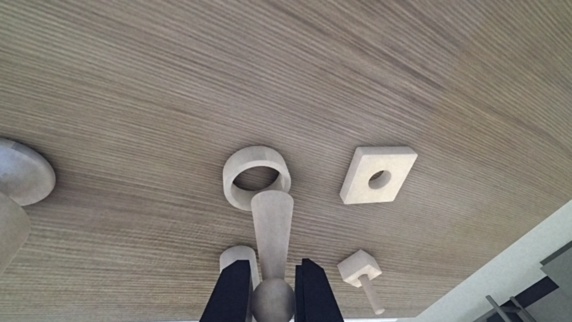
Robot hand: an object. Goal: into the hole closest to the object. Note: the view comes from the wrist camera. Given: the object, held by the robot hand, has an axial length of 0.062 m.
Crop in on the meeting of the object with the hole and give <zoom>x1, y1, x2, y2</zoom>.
<zoom>130, 52, 400, 322</zoom>
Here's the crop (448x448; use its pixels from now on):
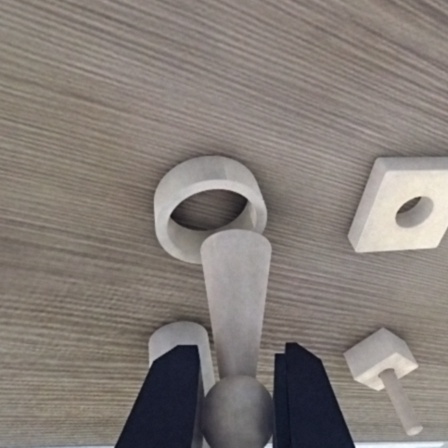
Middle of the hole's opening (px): (213,225)
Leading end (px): (236,249)
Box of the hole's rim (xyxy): [167, 189, 256, 257]
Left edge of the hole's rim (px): (168,236)
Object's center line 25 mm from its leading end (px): (237,318)
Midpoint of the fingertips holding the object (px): (238,367)
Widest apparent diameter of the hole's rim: 91 px
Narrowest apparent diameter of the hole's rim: 65 px
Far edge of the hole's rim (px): (220,255)
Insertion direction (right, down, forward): [-0.22, -0.59, 0.78]
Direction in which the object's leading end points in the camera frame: [-0.04, -0.73, 0.68]
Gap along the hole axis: 14 mm
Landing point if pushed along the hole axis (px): (229,222)
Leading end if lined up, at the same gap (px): (218,252)
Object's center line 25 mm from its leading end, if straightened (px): (251,308)
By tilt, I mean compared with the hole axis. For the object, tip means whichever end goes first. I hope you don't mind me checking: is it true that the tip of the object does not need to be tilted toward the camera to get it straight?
Yes
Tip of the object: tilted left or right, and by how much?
Right by 11.3°
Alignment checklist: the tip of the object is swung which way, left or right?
right
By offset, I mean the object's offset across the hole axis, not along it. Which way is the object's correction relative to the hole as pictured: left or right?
Left
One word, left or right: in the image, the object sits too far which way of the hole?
right
